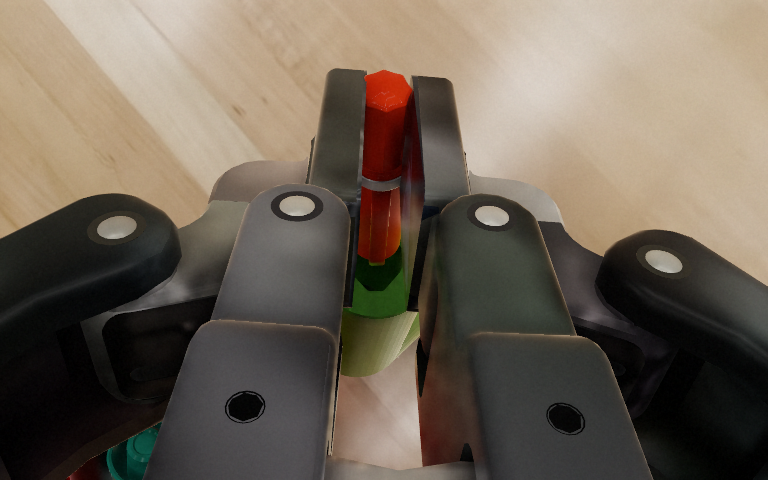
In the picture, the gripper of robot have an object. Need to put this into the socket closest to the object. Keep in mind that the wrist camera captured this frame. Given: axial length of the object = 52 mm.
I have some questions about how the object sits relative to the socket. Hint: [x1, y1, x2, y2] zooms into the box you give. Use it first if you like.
[300, 90, 520, 310]
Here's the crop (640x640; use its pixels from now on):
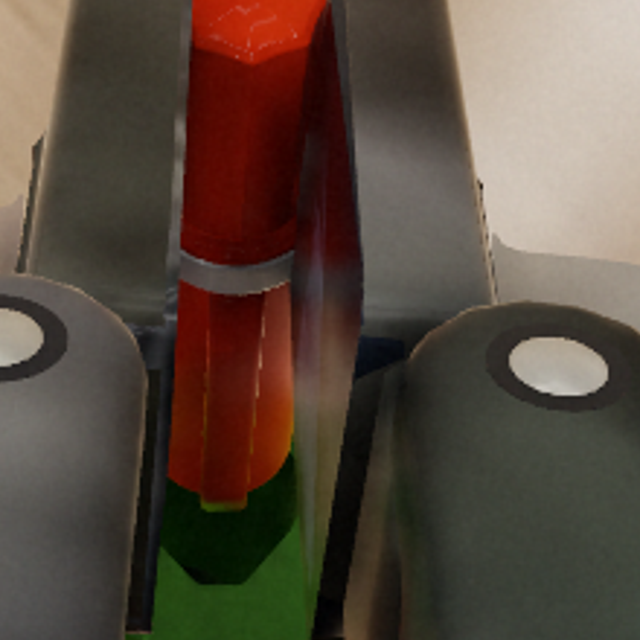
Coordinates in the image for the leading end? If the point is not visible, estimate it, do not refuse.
(219, 442)
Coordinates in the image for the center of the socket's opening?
(216, 495)
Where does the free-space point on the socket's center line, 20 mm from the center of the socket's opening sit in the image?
(248, 370)
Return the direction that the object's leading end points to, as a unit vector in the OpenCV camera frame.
[-0.04, 0.46, 0.89]
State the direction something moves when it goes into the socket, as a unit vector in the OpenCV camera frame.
[-0.13, 0.46, 0.88]
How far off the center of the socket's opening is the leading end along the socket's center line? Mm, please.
0.5 mm
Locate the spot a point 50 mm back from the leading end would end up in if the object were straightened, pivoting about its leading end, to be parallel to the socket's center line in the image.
(322, 32)
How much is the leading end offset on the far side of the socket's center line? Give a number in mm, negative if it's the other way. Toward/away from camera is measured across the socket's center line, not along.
4.4
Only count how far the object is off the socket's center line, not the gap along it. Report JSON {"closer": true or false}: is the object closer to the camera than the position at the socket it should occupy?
{"closer": false}
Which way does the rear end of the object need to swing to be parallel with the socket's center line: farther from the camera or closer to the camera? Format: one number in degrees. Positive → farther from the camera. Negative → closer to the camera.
1
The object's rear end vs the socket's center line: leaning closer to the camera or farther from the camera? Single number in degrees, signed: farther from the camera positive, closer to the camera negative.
-1
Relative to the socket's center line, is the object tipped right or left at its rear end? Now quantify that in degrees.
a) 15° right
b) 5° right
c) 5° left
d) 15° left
c
